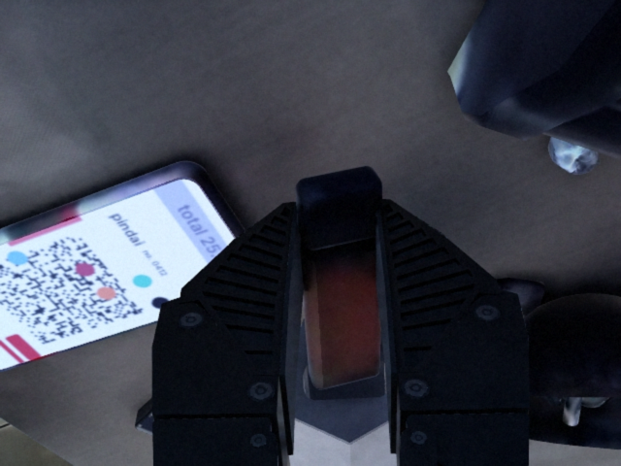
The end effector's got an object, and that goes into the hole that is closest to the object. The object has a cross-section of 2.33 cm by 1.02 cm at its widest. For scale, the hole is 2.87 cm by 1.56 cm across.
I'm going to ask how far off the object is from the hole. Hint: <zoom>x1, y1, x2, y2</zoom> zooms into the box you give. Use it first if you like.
<zoom>180, 136, 510, 466</zoom>
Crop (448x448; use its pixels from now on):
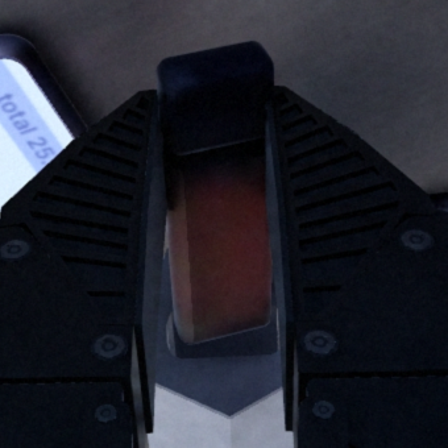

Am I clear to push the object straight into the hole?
No. Twist the object 14 degrees clockwise, as seen from its rear end. Then slide it straight in.

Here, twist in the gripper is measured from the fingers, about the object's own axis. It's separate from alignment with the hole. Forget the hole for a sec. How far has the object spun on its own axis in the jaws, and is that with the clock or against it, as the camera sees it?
16 degrees against the clock

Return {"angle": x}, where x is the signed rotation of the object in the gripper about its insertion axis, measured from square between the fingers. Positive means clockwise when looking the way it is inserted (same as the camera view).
{"angle": -16}

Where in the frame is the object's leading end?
(222, 324)

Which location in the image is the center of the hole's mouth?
(225, 330)

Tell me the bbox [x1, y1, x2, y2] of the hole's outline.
[166, 303, 284, 358]

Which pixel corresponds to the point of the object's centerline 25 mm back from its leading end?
(220, 256)

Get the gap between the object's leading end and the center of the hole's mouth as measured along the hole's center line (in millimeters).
2

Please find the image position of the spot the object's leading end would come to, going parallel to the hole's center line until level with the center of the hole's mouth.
(223, 329)

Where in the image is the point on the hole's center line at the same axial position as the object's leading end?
(224, 325)
